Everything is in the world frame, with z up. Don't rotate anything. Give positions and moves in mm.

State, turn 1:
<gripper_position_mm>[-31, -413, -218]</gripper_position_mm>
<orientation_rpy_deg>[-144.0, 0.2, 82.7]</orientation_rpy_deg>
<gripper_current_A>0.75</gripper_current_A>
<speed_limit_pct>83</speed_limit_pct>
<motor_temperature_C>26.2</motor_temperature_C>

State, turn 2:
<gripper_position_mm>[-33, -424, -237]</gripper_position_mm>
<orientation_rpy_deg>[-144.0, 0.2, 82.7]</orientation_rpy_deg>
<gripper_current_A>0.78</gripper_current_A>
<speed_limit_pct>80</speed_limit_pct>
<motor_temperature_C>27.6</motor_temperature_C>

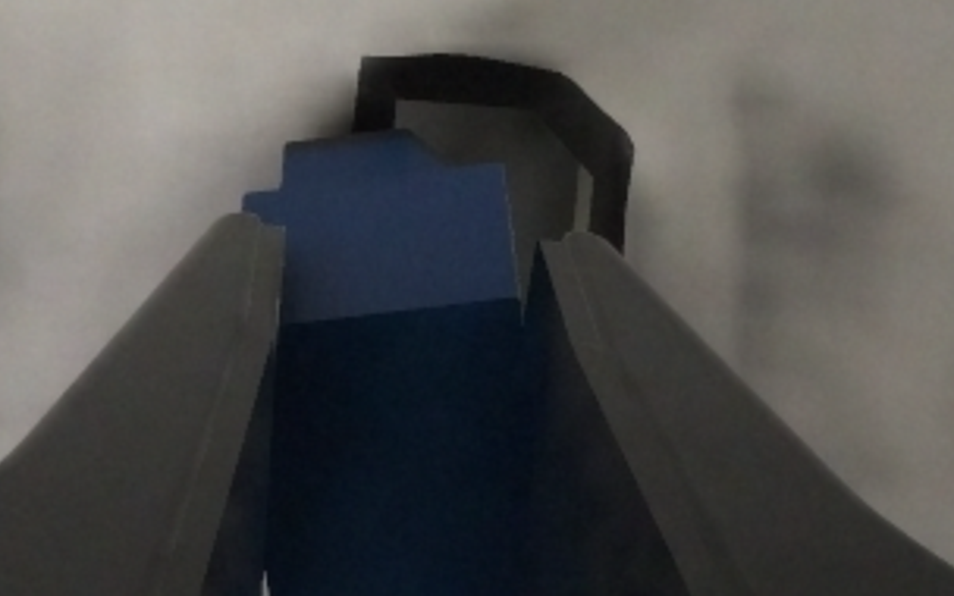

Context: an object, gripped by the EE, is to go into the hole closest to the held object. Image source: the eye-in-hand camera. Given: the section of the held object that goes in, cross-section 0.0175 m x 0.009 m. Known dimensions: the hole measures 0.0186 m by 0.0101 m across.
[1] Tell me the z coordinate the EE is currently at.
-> -237 mm
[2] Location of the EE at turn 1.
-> [-31, -413, -218]
